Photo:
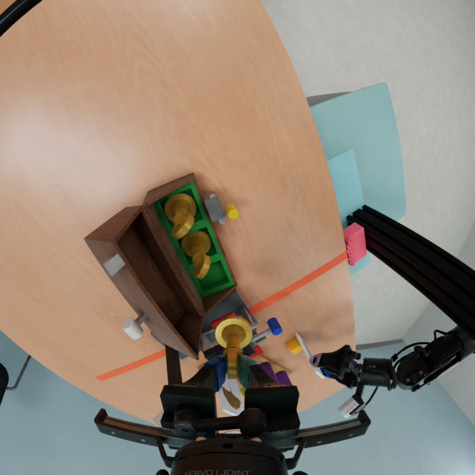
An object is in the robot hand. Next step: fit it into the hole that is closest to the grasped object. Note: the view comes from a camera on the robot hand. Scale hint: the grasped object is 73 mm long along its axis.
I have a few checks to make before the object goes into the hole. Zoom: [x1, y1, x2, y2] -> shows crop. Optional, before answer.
[120, 220, 300, 400]
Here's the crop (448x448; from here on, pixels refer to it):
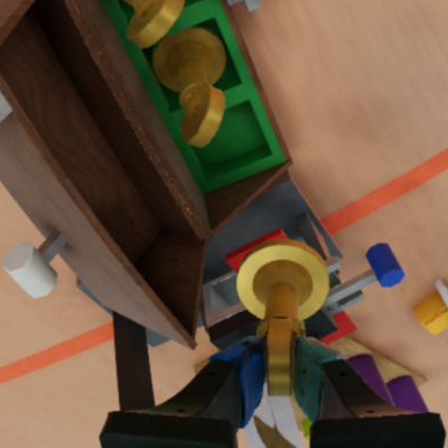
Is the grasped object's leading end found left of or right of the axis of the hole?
Right
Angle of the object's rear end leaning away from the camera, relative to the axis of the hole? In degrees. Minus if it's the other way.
-24.6
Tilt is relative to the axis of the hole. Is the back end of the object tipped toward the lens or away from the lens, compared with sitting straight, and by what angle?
Toward the lens, 24.6°
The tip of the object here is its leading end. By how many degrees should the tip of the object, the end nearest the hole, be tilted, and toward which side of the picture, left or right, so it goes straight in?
9.9° to the left
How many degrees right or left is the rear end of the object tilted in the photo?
9.9° left.
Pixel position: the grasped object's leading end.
[282, 279]
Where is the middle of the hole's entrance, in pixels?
[226, 142]
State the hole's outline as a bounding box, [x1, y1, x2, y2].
[177, 98, 273, 181]
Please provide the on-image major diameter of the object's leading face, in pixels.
92 px
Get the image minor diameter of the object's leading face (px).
78 px
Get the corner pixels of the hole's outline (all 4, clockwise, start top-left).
[177, 128], [249, 98], [273, 154], [205, 181]
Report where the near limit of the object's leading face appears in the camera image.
[273, 239]
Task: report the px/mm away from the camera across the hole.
1.4
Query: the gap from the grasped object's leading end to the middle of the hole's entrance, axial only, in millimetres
105.6 mm
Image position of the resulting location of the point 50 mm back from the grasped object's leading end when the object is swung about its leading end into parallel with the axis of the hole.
[315, 373]
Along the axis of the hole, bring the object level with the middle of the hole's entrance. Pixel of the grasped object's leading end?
[237, 141]
